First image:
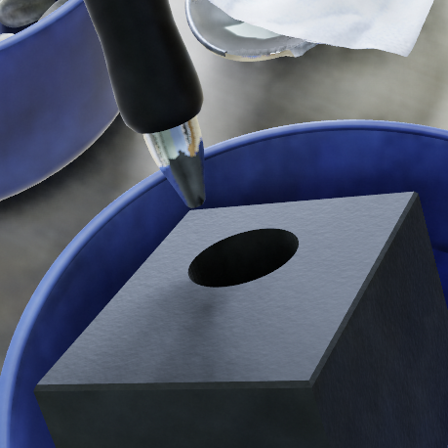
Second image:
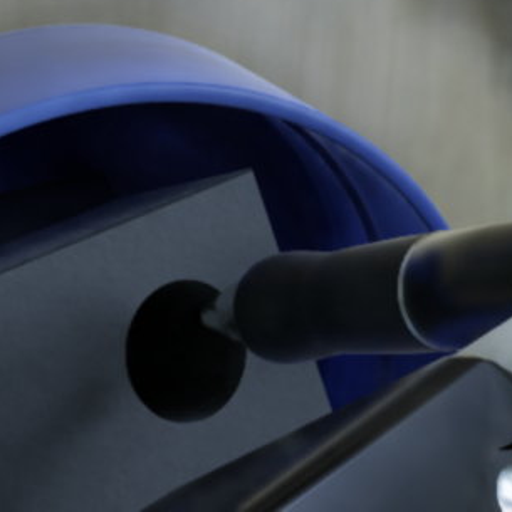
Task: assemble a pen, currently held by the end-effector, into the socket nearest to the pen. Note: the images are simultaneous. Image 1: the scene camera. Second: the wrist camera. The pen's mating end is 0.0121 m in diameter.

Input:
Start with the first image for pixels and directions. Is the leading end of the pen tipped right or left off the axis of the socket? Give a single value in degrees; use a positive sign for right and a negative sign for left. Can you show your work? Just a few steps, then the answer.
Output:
Leading end at [196, 203]
20 mm back along its center line: [154, 79]
If it were straight, that would be at [155, 78]
The difference has a component of 2.1 px left
At about 7.16 px/mm, that's 2.1 / 7.16 = 0.3 mm
Its rear end leans asin(0.3 / 20) = 1° that way, so its leading end points right
Answer: 1
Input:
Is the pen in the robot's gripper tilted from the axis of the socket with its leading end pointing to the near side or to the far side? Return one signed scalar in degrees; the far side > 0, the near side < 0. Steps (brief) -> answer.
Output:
Leading end at [196, 203]
20 mm back along its center line: [154, 79]
If it were straight, that would be at [155, 78]
The difference has a component of 0.5 px to the near side
At about 1.94 px/mm, that's 0.5 / 1.94 = 0.3 mm
Its rear end leans asin(0.3 / 20) = 1° that way, so its leading end points to the far side
Answer: 1
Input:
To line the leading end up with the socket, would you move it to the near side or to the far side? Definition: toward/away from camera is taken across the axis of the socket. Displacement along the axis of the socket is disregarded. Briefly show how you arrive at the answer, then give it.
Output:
The first image: leading end at [196, 203], socket at [243, 256]
The second image: leading end at [210, 316], socket at [187, 350]
Let g be the gap along the axis, d the offset away from the first image's camera, and s the offset to the right in the first image
s ≈ -4.2 mm
In the first image it looks 9.4 mm out along the axis: 0.91 g + 0.42 d + 0.01 s = 9.4
In the second image it looks -3.7 mm across the axis (down is positive): -0.77 d + 0.64 s = -3.7
Solving: g = 9.8 mm, d = 1.3 mm
Answer: Near side
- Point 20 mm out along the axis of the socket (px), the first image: [204, 134]
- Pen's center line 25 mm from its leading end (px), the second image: [326, 303]
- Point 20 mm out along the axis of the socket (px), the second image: [275, 343]
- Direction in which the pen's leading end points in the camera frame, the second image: [-0.59, 0.25, 0.76]
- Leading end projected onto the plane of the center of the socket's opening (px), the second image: [169, 320]
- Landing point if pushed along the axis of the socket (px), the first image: [215, 261]
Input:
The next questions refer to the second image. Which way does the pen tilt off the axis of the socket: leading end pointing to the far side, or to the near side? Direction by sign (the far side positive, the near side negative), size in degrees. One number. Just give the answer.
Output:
1
